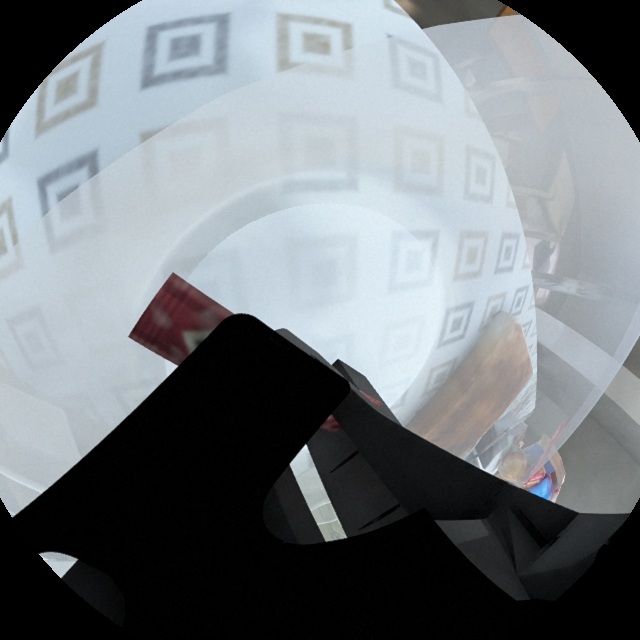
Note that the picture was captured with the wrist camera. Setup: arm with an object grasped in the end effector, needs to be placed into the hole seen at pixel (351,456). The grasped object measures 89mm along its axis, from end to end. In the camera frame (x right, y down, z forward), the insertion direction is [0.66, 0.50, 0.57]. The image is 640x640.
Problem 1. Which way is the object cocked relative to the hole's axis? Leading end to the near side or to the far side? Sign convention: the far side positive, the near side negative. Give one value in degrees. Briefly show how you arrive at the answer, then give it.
If it were straight, the object would be seen about 37° from end-on
It's seen about 37° from end-on
Its back end leans 37 - 37 = 0°
=> 0

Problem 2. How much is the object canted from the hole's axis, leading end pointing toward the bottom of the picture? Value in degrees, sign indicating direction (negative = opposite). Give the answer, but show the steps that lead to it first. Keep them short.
Leading end at (357, 419)
50 mm back along its center line: (261, 375)
If it were straight, that would be at (262, 376)
The difference has a component of 1.5 px toward the top of the picture
At about 3.33 px/mm, that's 1.5 / 3.33 = 0.5 mm
Its back end leans asin(0.5 / 50) = 1° that way, so its leading end points toward the bottom of the picture
=> 1

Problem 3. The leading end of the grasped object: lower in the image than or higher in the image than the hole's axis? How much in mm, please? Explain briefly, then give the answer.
Leading end at (357, 419), hole at (351, 456)
Gap along the axis ≈ 4.7 mm
Pushed straight in, it lands at (363, 421)
Its miss has a component of 37.2 px toward the top of the picture
Scale that way ≈ 2.27 px/mm
Offset = 37.2 / 2.27 = 16.4 mm
=> 16.4 mm higher

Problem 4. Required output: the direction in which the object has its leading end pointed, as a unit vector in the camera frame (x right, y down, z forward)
[0.66, 0.51, 0.55]

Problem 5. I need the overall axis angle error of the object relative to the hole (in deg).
1
